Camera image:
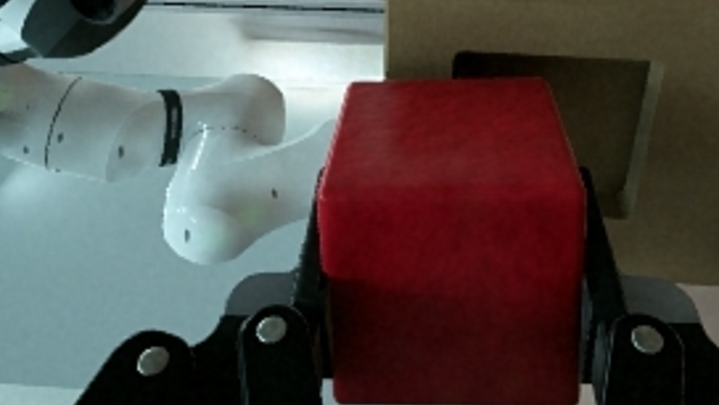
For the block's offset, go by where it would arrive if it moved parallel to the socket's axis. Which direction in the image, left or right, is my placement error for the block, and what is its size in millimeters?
Left, 25.4 mm

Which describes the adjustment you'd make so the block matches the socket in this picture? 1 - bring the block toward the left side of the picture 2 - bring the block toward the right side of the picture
2

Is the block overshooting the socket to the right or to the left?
left

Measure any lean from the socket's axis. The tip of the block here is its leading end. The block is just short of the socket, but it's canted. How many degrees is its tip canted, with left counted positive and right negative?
+2°

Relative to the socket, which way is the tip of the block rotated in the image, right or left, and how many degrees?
Left, 2 degrees

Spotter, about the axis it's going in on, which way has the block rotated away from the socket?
Counterclockwise

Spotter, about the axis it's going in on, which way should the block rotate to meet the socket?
Clockwise

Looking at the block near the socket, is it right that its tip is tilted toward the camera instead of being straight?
No

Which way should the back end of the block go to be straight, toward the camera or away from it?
Away from the camera, by 11°.
